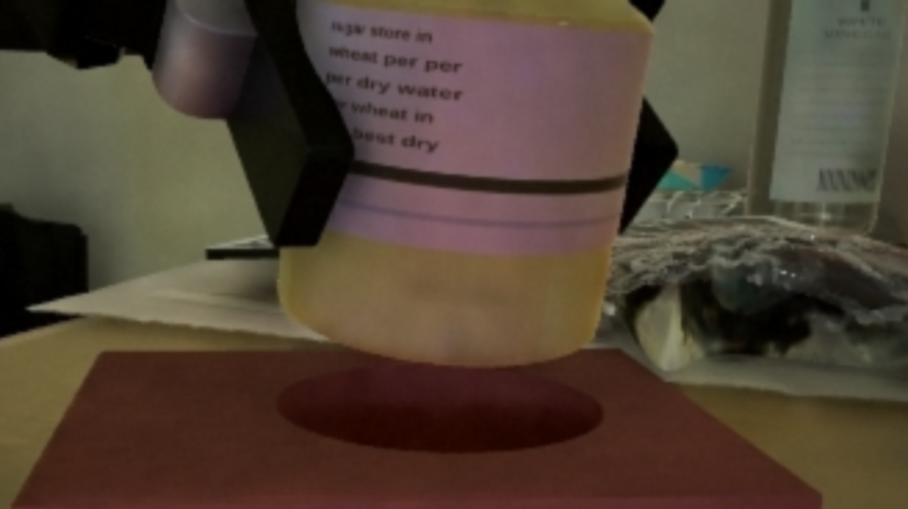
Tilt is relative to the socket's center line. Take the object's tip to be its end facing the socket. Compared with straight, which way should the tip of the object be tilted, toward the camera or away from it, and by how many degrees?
Toward the camera, 5°

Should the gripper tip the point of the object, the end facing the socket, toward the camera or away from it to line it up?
Toward the camera

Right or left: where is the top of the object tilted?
right

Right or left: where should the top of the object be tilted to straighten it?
left

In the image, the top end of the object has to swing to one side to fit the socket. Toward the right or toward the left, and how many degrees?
Toward the left, 5°

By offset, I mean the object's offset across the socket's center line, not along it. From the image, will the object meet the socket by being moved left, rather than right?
No

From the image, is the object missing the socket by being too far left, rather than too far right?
Yes

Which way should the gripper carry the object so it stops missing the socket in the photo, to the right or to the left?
It should carry it to the right.
